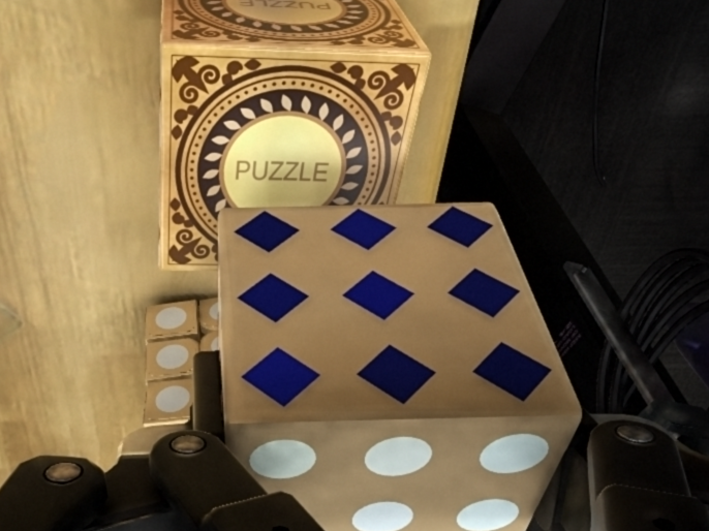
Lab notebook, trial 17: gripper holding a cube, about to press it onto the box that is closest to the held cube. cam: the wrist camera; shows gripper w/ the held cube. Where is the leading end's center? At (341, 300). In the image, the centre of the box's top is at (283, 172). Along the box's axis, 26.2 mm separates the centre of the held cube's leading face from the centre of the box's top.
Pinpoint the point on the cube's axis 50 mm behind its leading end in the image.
(377, 489)

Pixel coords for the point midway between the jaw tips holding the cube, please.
(350, 381)

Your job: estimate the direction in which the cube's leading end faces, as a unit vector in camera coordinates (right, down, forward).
[-0.01, -0.72, 0.69]

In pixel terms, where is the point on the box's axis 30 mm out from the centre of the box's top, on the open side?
(297, 245)

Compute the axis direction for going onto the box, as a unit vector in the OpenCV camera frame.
[-0.03, -0.66, 0.75]

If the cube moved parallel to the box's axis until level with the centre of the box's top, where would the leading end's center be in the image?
(324, 235)

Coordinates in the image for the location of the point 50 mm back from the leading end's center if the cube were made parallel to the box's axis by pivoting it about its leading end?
(385, 474)

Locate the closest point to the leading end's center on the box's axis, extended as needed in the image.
(295, 235)

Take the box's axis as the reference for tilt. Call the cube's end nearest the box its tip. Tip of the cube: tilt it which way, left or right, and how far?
2° to the left

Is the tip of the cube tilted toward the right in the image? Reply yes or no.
yes

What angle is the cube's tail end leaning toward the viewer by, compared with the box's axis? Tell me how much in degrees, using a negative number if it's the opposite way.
-5

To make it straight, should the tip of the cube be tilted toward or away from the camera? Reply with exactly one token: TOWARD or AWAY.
AWAY

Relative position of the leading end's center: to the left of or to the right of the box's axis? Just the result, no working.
Right

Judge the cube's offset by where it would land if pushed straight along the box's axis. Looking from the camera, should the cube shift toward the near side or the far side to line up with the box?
Near side

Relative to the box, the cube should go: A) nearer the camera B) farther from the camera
A

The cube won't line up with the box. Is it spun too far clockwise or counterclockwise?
It's spun 4° too far counterclockwise.

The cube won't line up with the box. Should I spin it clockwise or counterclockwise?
Spin it 4° clockwise.

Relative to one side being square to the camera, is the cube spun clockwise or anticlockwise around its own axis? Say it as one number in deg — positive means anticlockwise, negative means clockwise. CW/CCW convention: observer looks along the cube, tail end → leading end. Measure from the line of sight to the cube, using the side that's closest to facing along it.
-13

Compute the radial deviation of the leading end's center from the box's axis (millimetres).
21 mm
